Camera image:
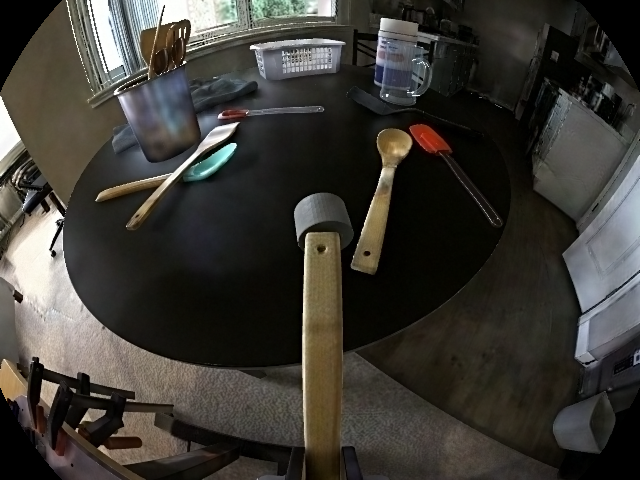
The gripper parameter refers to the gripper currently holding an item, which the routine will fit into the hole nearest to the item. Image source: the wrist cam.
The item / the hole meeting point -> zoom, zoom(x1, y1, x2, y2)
zoom(220, 170, 410, 360)
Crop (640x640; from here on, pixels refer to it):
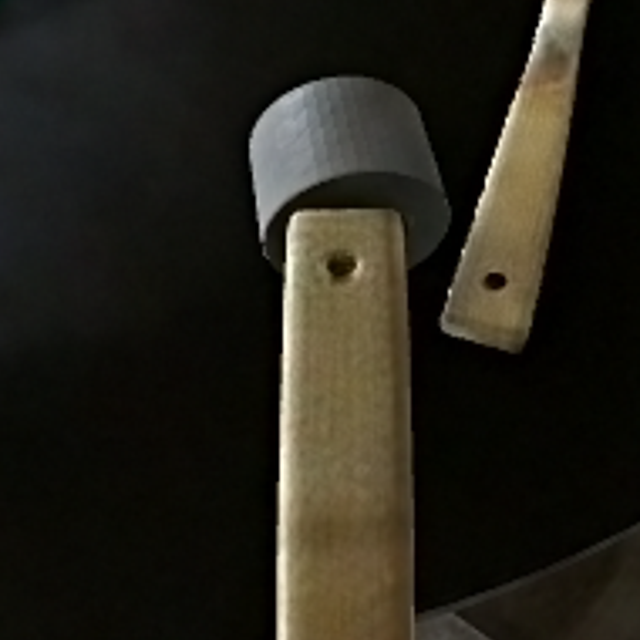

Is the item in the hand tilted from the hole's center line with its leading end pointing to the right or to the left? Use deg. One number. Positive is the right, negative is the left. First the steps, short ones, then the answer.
Leading end at (345,216)
50 mm back along its center line: (343,420)
If it were straight, that would be at (388,416)
The difference has a component of 44.4 px to the left
At about 5.2 px/mm, that's 44.4 / 5.2 = 8.5 mm
Its tail end leans asin(8.5 / 50) = 10° that way, so its leading end points to the right
Answer: +10

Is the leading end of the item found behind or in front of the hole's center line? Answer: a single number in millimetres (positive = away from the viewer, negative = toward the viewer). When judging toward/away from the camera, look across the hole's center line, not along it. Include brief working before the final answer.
Leading end at (345,216), hole at (357,235)
Gap along the axis ≈ 6.6 mm
Pushed straight in, it lands at (340,194)
Its miss has a component of 43.7 px toward the viewer
Scale that way ≈ 2.57 px/mm
Offset = 43.7 / 2.57 = 17.0 mm
Answer: -17.0

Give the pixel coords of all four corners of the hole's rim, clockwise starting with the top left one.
(299,232), (412,212), (412,237), (304,256)

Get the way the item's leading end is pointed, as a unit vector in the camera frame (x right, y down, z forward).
[0.01, -0.80, 0.61]

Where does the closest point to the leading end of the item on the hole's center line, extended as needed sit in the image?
(362,256)
